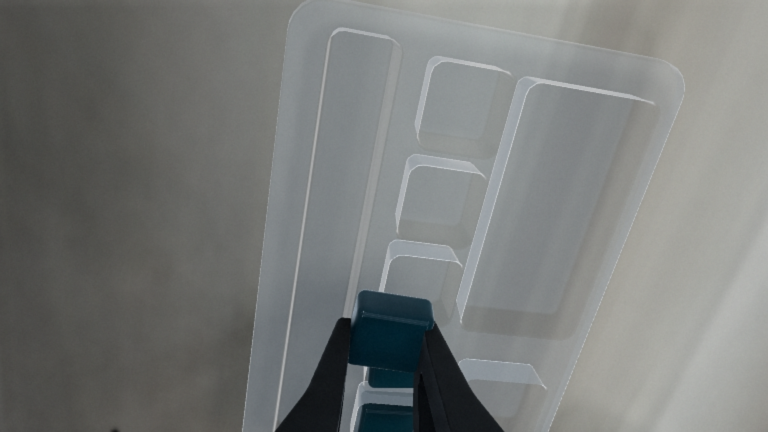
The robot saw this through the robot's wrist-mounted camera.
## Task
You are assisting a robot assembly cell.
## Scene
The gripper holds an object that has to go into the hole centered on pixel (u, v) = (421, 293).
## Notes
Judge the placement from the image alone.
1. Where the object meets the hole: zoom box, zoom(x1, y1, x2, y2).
zoom(290, 130, 560, 400)
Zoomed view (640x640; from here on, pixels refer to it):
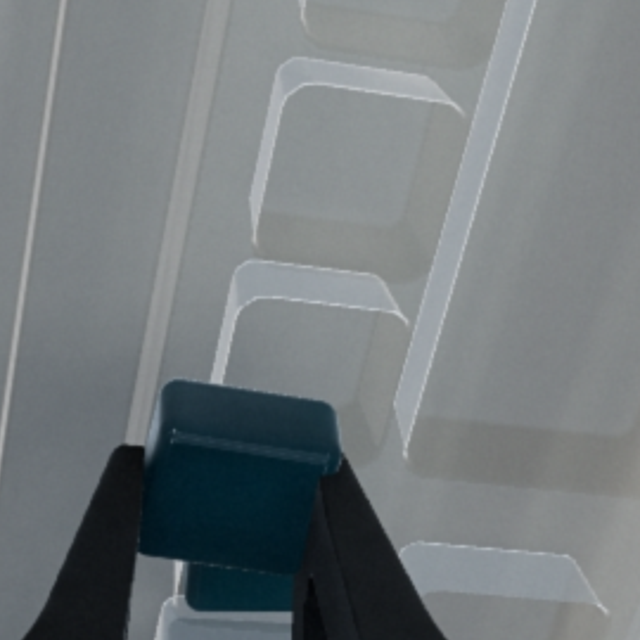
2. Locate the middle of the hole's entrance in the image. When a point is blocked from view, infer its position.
(310, 386)
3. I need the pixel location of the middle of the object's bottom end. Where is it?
(232, 448)
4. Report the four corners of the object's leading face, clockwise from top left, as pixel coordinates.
(164, 368), (339, 395), (296, 521), (131, 497)
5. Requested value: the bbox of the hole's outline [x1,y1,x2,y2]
[205, 295, 419, 471]
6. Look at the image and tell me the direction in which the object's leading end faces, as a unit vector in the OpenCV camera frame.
[-0.02, -0.54, 0.84]
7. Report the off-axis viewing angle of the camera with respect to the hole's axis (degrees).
34.5
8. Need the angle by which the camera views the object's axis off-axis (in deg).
42.5
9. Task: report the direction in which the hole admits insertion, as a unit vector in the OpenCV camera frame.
[-0.09, -0.43, 0.90]
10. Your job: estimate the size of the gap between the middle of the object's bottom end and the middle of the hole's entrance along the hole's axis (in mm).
11
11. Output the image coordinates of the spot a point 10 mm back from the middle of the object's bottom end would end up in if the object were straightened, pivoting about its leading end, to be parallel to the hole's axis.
(242, 502)
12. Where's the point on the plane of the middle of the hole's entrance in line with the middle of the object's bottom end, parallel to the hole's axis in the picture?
(223, 394)
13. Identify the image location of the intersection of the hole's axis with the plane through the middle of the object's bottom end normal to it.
(325, 439)
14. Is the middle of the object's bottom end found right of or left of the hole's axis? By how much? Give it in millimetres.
11 mm left
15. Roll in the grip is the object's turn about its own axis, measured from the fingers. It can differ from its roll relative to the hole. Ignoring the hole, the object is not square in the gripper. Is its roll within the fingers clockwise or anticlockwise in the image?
Clockwise
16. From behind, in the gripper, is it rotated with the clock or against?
with
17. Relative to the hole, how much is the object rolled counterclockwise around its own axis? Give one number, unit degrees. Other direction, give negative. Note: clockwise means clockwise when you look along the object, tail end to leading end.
-1.1
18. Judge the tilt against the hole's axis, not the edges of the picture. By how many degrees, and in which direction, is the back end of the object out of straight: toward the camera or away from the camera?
5.7°, away from the camera
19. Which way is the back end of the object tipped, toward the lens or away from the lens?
Away from the lens
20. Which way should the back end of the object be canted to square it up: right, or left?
It should be canted right.
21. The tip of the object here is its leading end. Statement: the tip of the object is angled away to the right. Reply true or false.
true
